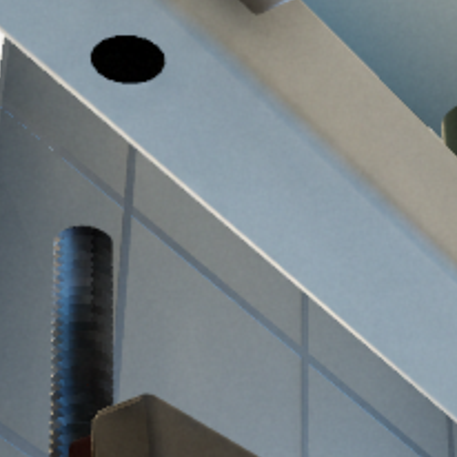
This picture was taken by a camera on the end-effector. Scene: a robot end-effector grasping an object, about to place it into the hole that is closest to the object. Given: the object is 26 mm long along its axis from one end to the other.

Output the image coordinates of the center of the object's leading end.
(83,237)

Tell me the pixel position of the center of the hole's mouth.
(127,59)

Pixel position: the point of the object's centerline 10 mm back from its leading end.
(82,345)

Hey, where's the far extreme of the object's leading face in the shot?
(81,254)

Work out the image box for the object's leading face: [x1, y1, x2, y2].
[53, 220, 112, 254]

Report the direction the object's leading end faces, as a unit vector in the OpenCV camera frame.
[0.01, -0.76, 0.65]

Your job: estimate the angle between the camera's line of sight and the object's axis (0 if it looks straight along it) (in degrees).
55.4°

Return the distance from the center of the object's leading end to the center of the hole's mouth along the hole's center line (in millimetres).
17.4 mm

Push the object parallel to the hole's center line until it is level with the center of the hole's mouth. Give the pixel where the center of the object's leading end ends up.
(99,72)

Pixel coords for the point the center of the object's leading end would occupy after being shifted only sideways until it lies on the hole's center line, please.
(113,225)

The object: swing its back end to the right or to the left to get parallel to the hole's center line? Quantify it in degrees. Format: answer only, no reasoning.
left, 4.5°

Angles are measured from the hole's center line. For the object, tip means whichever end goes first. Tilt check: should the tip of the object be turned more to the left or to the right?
right

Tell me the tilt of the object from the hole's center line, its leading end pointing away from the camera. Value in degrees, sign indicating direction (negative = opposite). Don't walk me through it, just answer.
-0.8

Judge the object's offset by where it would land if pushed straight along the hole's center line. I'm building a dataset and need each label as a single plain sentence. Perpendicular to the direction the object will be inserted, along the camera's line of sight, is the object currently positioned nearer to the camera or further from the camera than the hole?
It is positioned further from the camera.

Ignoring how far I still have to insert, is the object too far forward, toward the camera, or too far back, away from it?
It's too far back.

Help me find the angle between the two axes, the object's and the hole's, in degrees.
4.6°
